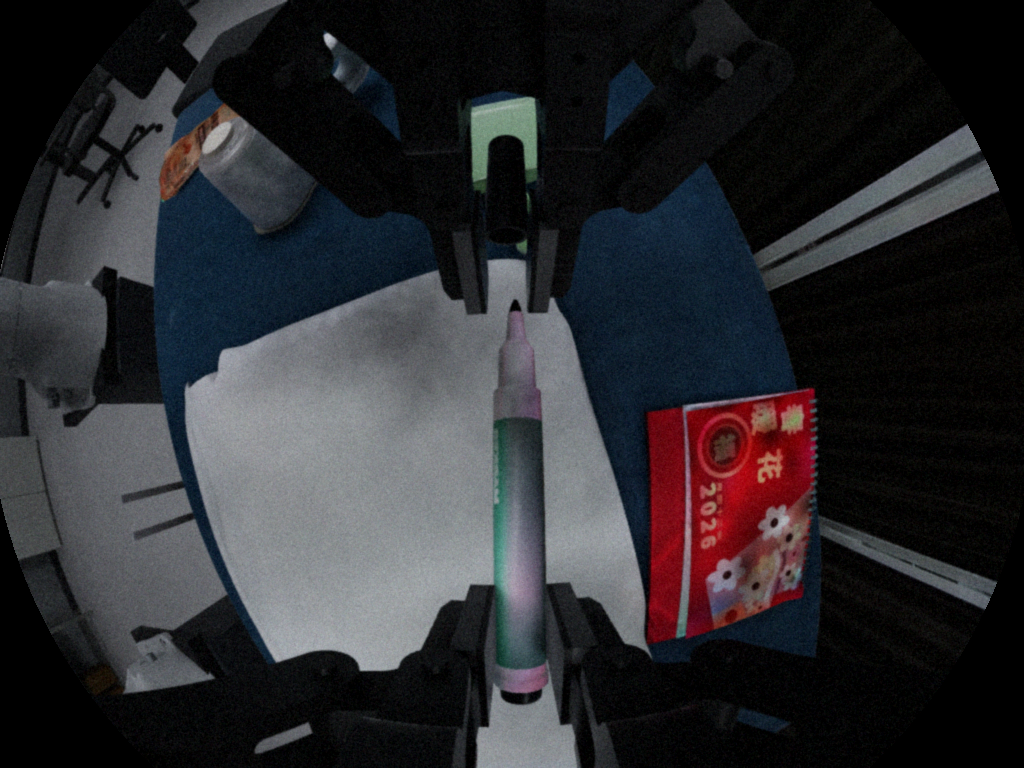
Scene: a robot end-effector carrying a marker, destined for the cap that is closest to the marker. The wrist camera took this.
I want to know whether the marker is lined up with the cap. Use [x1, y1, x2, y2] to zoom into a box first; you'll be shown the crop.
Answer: [400, 200, 590, 390]
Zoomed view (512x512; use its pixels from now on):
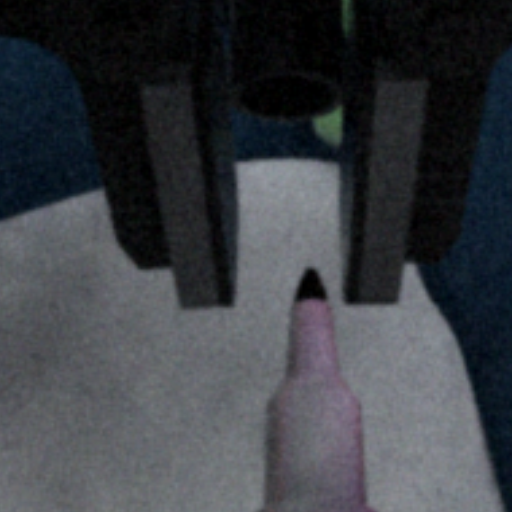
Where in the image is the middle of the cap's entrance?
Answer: (286, 97)
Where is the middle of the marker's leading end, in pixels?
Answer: (310, 270)
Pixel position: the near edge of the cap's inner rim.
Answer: (286, 75)
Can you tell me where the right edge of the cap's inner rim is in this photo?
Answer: (334, 96)
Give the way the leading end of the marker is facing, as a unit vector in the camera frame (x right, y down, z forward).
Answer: [-0.01, -0.93, 0.35]
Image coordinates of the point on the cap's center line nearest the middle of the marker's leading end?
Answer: (288, 258)
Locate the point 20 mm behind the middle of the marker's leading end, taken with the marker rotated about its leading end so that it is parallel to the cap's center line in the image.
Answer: (312, 423)
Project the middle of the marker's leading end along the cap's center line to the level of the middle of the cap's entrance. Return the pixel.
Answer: (308, 115)
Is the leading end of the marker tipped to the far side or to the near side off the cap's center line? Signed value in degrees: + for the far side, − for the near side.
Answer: 18
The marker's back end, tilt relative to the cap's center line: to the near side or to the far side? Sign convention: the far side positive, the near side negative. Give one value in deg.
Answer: -18
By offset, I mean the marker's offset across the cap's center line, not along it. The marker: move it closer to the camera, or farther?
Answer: Closer
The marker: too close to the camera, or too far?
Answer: Too far
